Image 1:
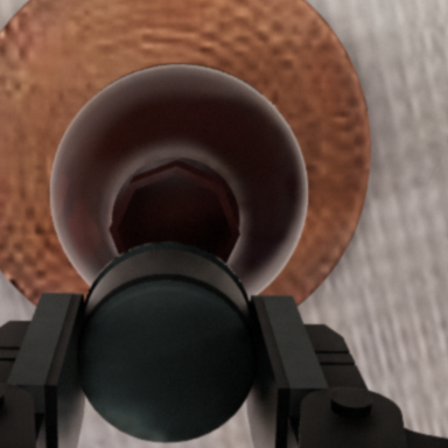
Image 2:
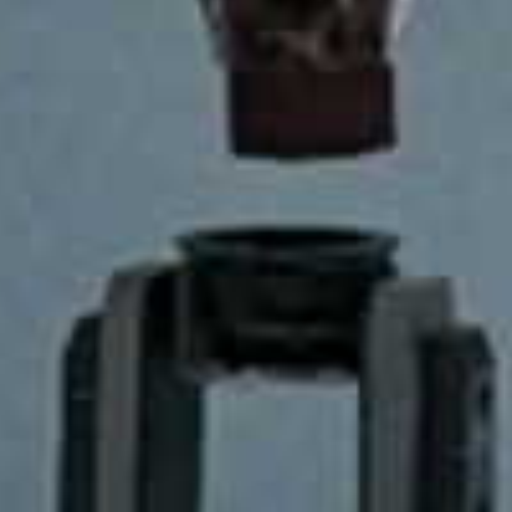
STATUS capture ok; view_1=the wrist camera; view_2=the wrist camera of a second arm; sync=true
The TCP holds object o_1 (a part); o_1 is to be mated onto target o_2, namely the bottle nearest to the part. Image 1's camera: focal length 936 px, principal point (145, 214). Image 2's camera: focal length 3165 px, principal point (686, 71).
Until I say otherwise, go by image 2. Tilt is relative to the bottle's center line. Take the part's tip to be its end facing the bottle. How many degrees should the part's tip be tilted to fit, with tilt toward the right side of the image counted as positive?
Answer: -3°
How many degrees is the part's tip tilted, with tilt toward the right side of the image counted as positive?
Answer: 3°
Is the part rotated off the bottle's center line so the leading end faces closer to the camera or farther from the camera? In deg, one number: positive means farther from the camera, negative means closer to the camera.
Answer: 6
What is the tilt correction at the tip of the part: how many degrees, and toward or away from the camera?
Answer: 6° toward the camera
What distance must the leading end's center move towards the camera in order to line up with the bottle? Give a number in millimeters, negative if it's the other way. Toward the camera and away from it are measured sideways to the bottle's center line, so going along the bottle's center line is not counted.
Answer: -14.2
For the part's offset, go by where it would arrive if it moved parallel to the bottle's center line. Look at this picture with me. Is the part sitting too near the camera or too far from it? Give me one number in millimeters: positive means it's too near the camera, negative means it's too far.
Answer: +14.2 mm
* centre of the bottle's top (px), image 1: (174, 231)
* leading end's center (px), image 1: (167, 322)
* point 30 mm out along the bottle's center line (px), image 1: (171, 263)
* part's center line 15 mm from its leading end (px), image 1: (166, 357)
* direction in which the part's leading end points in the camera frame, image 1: [0.03, -0.26, 0.97]
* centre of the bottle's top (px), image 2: (312, 145)
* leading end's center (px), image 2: (288, 238)
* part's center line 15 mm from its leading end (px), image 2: (287, 350)
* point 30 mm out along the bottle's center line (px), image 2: (321, 359)
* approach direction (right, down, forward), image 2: [-0.02, -0.98, -0.18]
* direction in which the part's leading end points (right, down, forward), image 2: [0.02, -1.00, -0.07]
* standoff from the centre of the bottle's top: 9.4 mm
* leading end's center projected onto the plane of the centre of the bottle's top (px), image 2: (284, 168)
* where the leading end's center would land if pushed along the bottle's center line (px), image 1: (168, 309)
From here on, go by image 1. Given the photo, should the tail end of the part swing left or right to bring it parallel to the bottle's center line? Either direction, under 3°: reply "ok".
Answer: ok
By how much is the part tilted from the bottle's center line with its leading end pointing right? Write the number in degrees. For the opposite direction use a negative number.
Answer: -1
